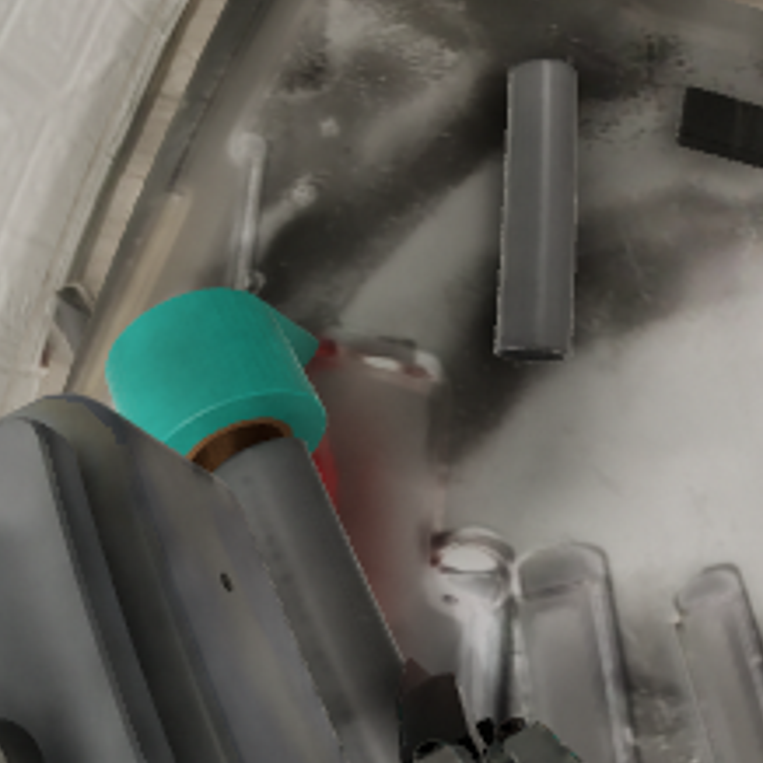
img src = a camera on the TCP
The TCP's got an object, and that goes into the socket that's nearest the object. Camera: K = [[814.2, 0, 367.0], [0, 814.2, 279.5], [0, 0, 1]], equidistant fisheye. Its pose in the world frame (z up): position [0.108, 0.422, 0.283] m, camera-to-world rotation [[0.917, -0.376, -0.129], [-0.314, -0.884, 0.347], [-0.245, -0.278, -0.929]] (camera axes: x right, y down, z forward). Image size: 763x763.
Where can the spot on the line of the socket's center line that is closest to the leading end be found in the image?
[243, 469]

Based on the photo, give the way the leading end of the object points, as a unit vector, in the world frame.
[-0.13, 0.98, -0.12]

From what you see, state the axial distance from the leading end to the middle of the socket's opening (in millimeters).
4.1

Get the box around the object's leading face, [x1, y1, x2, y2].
[212, 437, 305, 484]

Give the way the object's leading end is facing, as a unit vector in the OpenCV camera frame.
[-0.40, -0.79, 0.47]

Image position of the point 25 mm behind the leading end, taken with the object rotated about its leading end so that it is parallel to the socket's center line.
[301, 548]

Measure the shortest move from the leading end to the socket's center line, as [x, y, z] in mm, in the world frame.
[-4.1, -0.7, 1.2]

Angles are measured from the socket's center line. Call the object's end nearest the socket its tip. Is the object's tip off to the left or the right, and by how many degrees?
The right, 3°

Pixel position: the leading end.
[259, 461]

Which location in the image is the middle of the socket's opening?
[237, 455]

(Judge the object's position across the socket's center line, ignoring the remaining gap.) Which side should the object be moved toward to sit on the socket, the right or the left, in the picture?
left

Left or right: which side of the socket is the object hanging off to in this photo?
right

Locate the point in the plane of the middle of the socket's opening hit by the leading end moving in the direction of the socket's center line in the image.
[253, 448]

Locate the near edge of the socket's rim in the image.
[225, 432]

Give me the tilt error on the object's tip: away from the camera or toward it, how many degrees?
Toward the camera, 9°

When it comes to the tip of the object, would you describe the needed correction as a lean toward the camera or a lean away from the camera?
Away

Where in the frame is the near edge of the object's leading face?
[252, 445]
